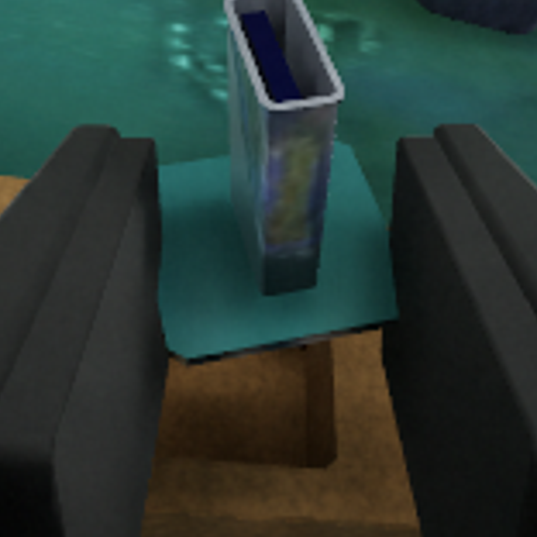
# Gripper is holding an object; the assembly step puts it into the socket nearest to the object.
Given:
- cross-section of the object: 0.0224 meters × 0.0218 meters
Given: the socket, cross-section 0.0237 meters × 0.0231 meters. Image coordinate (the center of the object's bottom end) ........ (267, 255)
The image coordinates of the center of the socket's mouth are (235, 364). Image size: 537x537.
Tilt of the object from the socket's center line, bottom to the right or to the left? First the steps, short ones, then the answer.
Bottom at (267, 255)
20 mm back along its center line: (274, 78)
If it were straight, that would be at (321, 96)
The difference has a component of 50.1 px to the left
At about 13.7 px/mm, that's 50.1 / 13.7 = 3.7 mm
Its top leans asin(3.7 / 20) = 11° that way, so its bottom points to the right
Final answer: right
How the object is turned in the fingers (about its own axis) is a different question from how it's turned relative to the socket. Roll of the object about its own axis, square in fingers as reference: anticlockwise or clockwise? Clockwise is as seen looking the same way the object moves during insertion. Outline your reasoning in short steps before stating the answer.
Across its bottom, its midline runs from (150, 275) to (379, 235)
Square in the fingers, that would run from (149, 253) to (385, 256)
So it's rolled about 14° anticlockwise
Final answer: anticlockwise
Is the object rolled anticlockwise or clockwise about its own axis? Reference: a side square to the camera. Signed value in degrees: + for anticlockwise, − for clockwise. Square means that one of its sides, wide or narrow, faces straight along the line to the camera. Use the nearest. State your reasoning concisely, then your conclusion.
Across its bottom, its midline runs from (150, 275) to (379, 235)
Square to the camera, that would run from (149, 250) to (385, 260)
So it's rolled about 16° anticlockwise
Final answer: +16
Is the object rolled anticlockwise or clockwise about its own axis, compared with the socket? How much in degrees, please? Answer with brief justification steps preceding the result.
Across its bottom, its midline runs from (150, 275) to (379, 235)
Matched to the socket, that would run from (149, 253) to (385, 256)
So it's rolled about 14° anticlockwise
Final answer: 14 deg anticlockwise
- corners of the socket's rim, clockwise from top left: (142, 267), (329, 289), (337, 470), (123, 453)
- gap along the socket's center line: 21.8 mm
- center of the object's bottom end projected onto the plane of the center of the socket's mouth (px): (230, 365)
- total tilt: 11 deg
